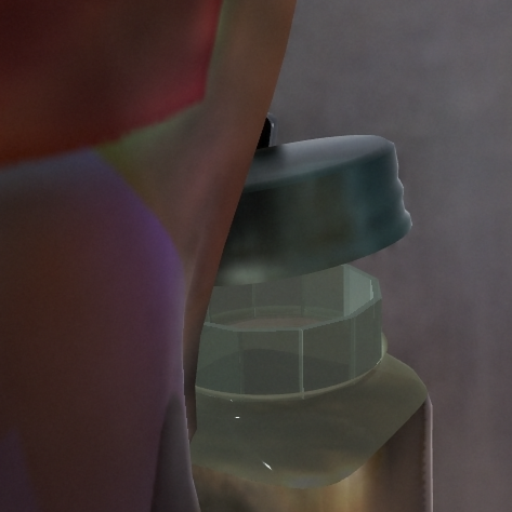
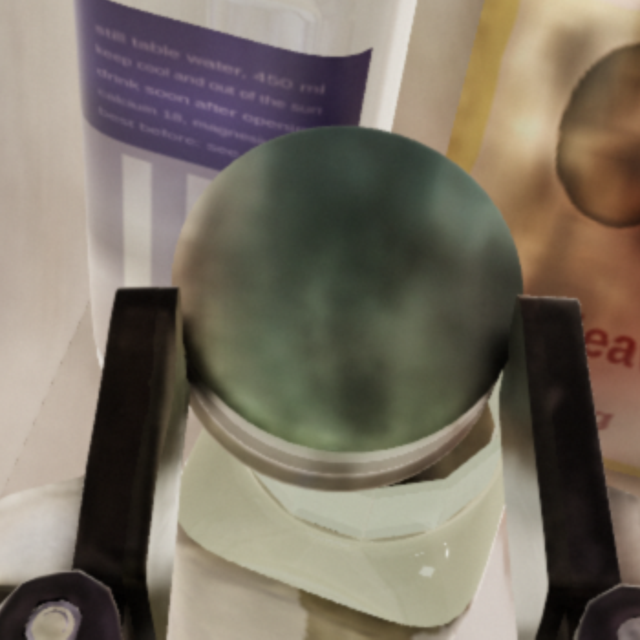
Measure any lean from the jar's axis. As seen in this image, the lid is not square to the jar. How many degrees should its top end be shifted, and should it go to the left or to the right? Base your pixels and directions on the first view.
11 degrees, to the right
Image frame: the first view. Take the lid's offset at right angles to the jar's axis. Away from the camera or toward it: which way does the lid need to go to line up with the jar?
toward
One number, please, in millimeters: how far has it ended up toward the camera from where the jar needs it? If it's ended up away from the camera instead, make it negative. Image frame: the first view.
-5.8 mm
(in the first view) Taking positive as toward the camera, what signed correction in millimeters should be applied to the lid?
+5.8 mm
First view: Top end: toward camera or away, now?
away
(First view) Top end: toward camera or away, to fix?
toward
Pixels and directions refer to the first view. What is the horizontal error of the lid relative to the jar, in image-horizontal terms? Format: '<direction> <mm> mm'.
right 3.4 mm
